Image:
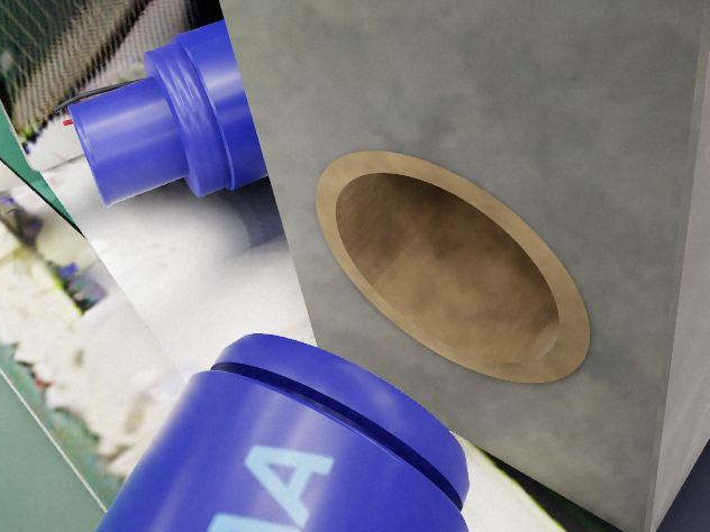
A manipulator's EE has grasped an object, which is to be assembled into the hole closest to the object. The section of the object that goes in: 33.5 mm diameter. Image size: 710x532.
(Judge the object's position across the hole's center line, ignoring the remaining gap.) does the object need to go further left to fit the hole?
yes
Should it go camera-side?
No.
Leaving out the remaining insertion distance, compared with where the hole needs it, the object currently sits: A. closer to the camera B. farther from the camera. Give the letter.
A
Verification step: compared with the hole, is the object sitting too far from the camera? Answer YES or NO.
NO
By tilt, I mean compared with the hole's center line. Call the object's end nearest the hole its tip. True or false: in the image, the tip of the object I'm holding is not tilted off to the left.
False
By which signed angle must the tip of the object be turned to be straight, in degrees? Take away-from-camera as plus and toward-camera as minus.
+4°
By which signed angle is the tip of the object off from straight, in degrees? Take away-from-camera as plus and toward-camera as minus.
-4°
